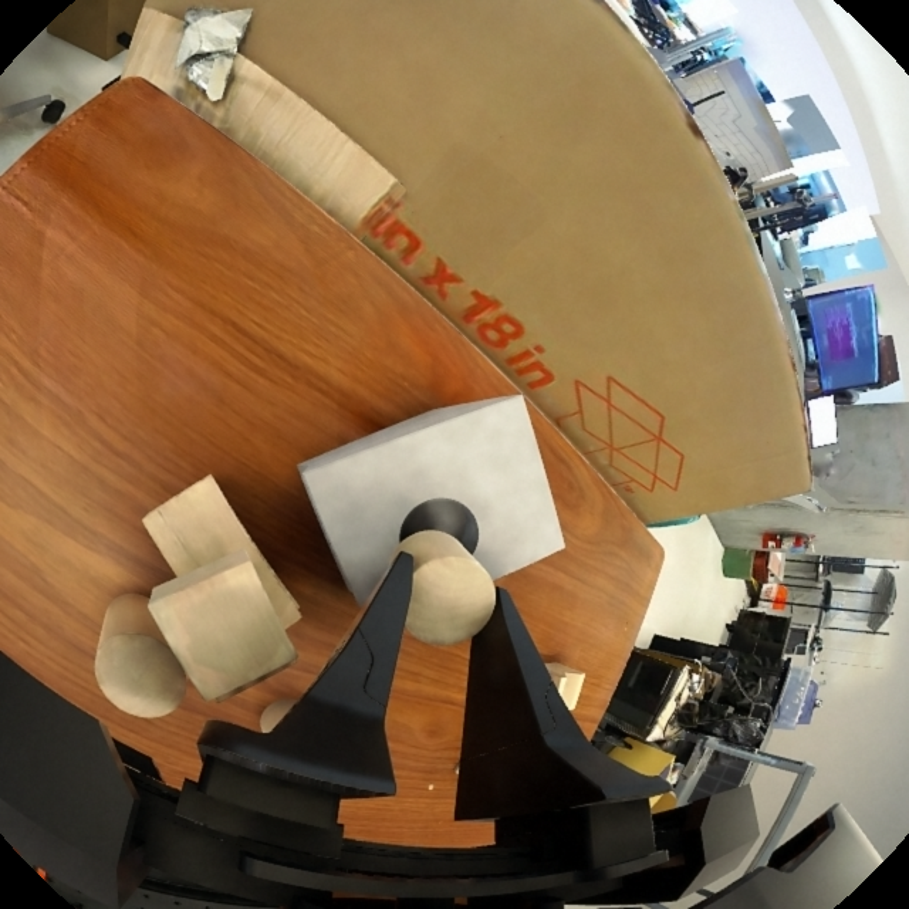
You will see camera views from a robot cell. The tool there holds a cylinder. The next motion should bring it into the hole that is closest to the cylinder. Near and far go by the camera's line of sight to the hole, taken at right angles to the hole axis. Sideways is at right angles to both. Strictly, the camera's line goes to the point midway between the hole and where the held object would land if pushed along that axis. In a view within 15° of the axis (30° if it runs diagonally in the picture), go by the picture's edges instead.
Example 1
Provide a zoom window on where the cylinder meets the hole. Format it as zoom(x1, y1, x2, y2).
zoom(310, 490, 500, 680)
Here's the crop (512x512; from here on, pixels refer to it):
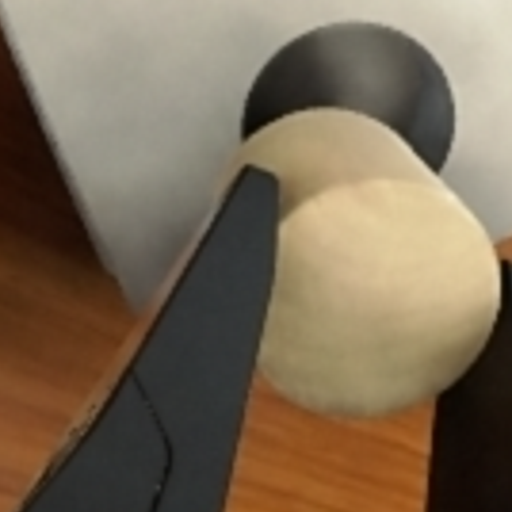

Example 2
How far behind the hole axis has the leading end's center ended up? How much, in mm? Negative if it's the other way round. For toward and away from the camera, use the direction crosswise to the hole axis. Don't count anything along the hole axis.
5

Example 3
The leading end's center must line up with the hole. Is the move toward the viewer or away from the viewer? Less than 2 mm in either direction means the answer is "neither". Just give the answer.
Toward

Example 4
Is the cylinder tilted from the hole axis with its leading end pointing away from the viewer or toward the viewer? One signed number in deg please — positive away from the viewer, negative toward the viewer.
1

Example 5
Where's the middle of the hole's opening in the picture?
(350, 127)

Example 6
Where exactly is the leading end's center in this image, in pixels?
(320, 211)

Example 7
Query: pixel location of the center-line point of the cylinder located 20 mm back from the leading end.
(355, 269)

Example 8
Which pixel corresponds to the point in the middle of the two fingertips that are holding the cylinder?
(362, 237)

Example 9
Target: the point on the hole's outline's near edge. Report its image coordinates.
(298, 35)

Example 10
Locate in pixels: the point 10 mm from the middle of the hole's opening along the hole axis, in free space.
(366, 149)

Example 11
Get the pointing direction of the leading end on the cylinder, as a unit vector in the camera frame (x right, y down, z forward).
[-0.26, -0.07, 0.96]

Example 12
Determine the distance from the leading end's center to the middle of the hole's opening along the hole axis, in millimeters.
8 mm

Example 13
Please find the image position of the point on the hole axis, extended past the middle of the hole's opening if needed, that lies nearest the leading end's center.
(363, 144)

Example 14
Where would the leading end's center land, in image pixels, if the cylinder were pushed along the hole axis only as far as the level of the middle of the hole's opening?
(310, 191)
